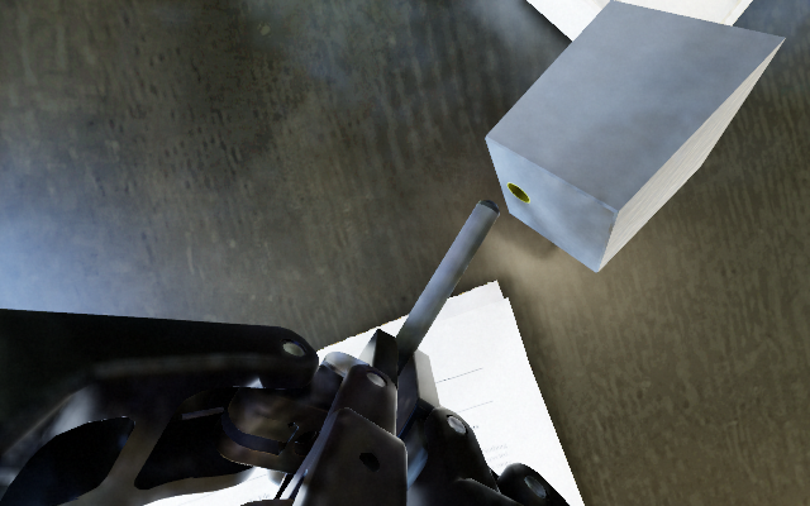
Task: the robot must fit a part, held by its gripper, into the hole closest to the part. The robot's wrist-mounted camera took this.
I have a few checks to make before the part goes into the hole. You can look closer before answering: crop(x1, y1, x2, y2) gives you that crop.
crop(420, 110, 560, 250)
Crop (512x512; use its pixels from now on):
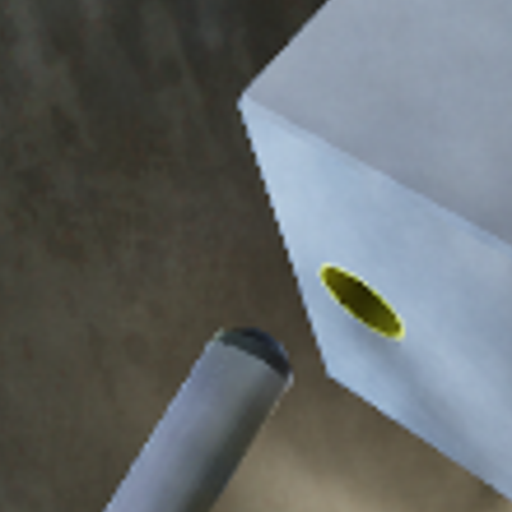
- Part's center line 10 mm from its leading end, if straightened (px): [194, 412]

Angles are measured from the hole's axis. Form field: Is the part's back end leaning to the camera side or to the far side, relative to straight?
The back end leans 4.8° to the camera side.

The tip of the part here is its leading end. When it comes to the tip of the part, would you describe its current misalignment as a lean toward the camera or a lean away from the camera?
Away
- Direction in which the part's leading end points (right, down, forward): [0.53, -0.85, 0.05]
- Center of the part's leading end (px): [267, 334]
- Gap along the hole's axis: 8.0 mm
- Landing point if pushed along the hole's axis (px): [326, 272]
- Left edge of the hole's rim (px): [323, 269]
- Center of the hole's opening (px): [361, 302]

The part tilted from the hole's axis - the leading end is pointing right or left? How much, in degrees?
11.3° left

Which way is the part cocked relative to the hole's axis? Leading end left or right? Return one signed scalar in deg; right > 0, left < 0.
-11.3
